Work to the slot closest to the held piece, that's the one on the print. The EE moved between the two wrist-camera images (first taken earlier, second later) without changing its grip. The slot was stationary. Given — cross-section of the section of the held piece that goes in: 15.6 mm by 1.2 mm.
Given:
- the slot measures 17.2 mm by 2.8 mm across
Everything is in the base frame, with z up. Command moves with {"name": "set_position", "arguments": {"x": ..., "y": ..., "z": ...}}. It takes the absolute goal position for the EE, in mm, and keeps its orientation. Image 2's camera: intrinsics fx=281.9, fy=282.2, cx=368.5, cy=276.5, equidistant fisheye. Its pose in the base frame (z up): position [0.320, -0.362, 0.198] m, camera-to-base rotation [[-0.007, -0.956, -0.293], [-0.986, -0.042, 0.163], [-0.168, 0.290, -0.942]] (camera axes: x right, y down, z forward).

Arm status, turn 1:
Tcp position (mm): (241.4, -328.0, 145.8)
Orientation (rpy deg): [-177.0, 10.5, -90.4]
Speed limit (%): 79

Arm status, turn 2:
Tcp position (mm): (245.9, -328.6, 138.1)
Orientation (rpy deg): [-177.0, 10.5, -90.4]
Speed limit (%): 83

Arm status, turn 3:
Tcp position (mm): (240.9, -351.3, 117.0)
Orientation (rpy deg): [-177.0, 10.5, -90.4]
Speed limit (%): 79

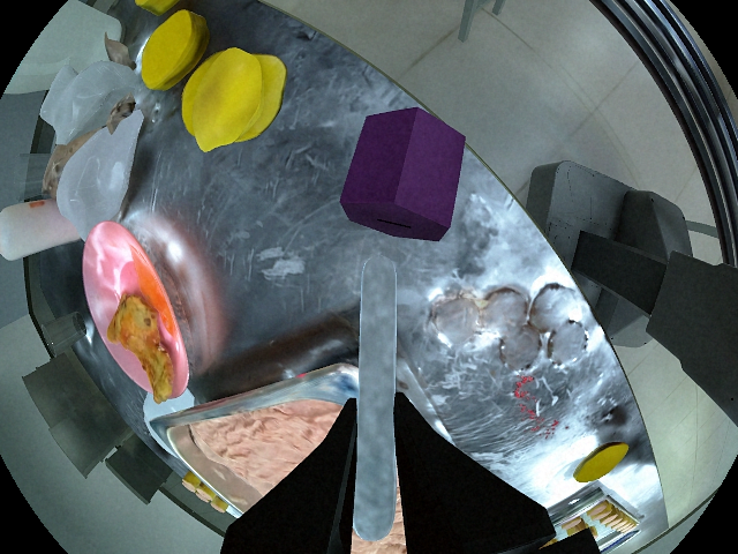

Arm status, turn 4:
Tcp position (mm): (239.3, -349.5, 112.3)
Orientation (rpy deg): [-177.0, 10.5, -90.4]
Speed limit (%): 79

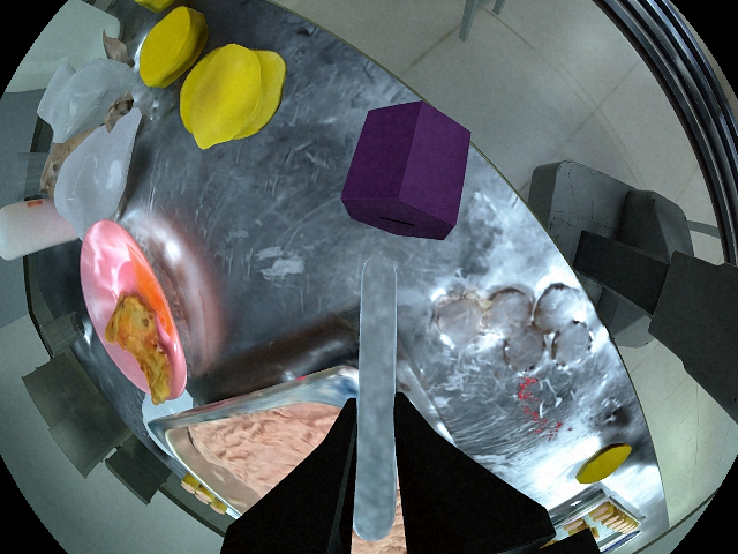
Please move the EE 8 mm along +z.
{"name": "set_position", "arguments": {"x": 239.3, "y": -349.5, "z": 120.3}}
